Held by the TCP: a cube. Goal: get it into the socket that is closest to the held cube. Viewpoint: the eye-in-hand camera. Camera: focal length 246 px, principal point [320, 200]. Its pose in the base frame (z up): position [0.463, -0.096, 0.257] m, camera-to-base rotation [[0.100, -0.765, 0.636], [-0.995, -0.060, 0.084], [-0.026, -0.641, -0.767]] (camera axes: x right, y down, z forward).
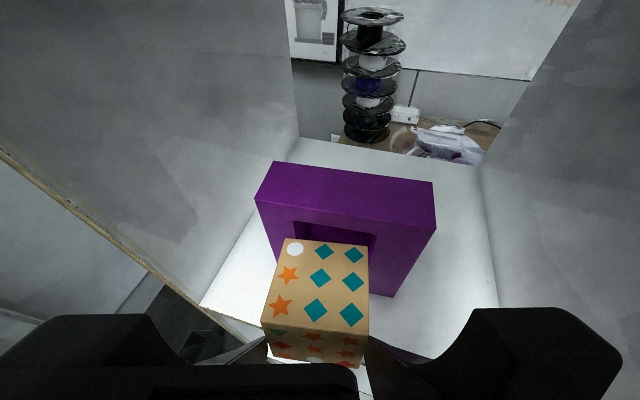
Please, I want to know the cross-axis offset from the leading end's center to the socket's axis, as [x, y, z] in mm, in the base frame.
[-0.4, -3.1, -0.8]

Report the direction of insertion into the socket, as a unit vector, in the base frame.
[0.99, -0.12, 0.00]

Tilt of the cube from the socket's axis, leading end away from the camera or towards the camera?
Away

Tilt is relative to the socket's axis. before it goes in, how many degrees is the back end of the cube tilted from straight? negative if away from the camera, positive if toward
+9.5°

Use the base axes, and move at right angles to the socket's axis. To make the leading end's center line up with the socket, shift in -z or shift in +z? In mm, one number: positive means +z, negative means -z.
-0.8

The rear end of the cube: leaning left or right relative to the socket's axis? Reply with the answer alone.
Right

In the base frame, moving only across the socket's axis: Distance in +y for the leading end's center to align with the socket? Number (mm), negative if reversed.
-3.1

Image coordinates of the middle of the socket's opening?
[333, 248]

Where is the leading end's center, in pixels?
[325, 264]

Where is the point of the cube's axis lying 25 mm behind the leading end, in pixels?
[321, 295]

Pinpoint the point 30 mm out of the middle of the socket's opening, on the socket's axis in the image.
[325, 284]

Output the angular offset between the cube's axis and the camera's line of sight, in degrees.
56.0

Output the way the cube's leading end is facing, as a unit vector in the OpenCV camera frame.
[0.13, -0.65, 0.75]

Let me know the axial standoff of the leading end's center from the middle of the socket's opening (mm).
15.3

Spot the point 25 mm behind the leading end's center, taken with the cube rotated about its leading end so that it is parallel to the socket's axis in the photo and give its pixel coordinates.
[318, 297]

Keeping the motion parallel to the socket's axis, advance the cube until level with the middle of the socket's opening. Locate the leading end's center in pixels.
[329, 247]
